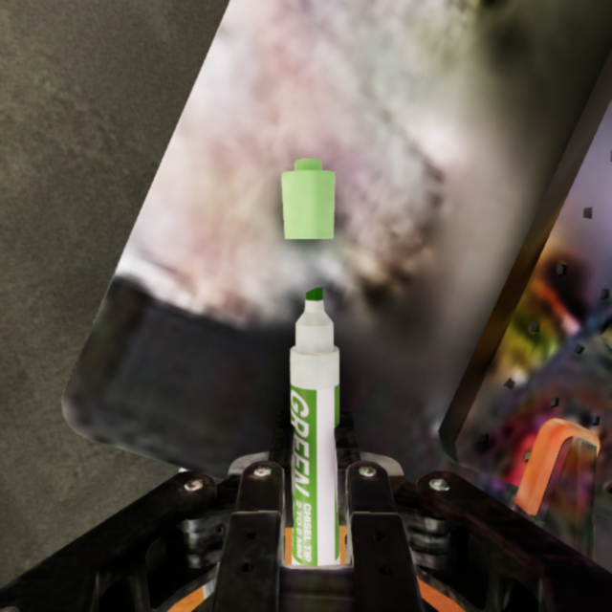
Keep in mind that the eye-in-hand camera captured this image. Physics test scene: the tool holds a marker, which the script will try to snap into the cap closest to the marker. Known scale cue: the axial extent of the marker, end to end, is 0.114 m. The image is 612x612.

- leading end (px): (315, 287)
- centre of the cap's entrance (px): (309, 238)
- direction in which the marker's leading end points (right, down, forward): [-0.01, -0.99, -0.15]
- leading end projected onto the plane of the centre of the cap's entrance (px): (314, 238)
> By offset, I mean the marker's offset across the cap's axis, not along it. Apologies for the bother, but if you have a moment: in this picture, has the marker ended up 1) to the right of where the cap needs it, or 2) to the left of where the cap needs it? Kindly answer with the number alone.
1
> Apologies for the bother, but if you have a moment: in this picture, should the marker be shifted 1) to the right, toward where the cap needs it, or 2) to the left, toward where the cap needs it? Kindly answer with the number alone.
2
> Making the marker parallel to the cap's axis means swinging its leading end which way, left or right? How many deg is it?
1° left
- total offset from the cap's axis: 10 mm
